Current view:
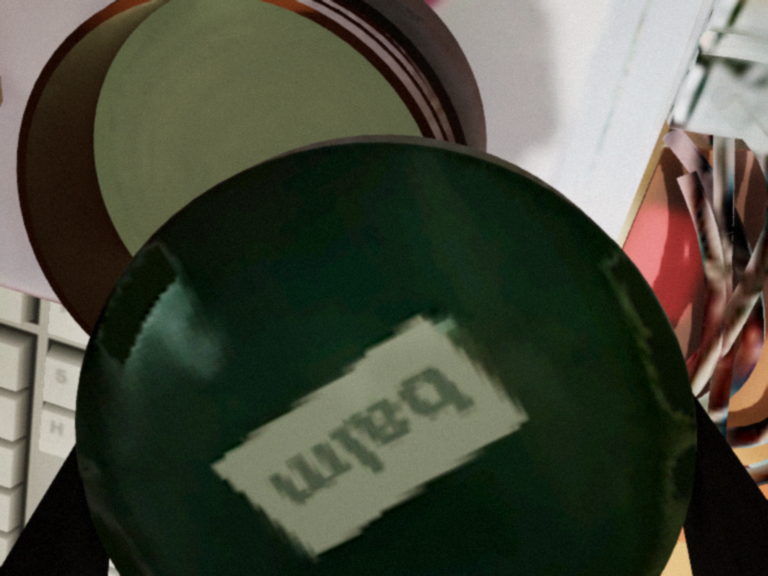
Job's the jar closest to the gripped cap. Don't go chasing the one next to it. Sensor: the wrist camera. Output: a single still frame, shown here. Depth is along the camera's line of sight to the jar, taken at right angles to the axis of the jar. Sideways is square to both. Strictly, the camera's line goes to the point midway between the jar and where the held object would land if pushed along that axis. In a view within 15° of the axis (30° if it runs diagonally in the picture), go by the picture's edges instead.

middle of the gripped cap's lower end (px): x=385, y=414
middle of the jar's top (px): x=228, y=221
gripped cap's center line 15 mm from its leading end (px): x=379, y=458
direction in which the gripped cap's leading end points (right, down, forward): [0.06, -0.24, 0.97]
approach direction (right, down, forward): [0.18, -0.42, 0.89]
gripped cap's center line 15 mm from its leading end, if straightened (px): x=366, y=477
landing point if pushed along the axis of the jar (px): x=405, y=353

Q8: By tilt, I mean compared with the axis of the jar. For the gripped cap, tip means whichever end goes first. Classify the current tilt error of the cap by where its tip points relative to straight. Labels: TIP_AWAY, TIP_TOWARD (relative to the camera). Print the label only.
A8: TIP_AWAY

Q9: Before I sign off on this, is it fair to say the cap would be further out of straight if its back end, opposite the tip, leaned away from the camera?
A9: No

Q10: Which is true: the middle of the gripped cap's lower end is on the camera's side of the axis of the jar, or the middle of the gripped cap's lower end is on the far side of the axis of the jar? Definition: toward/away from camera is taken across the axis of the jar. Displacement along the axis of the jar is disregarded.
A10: far side

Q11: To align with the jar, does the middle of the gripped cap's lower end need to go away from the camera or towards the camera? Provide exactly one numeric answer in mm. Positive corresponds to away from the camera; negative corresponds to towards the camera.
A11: -4.7

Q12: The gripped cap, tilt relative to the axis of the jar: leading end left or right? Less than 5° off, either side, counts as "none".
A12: none
